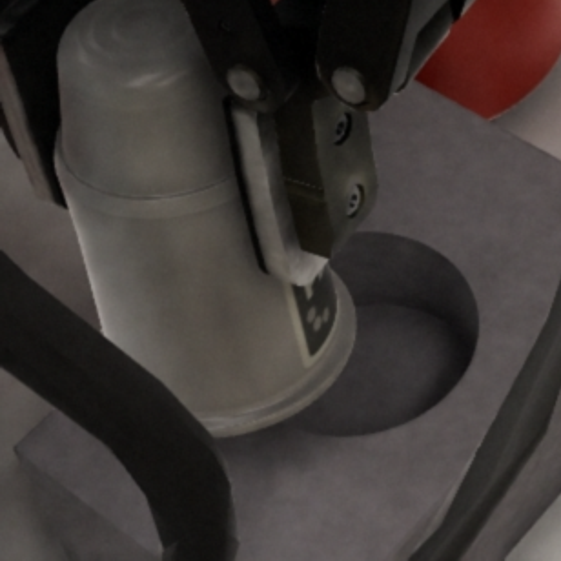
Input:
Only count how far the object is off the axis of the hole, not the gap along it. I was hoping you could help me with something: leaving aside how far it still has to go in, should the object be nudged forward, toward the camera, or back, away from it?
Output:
back

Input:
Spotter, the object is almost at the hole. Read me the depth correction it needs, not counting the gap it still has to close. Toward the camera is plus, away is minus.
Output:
-10 mm

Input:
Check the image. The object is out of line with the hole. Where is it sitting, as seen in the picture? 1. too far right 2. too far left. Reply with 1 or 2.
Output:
2

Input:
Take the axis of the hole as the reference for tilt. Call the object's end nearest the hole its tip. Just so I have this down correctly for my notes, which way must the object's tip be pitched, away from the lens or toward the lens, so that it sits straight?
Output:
Away

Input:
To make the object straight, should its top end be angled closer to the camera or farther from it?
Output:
It should be angled closer to the camera.

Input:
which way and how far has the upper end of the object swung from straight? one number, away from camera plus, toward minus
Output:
+8°
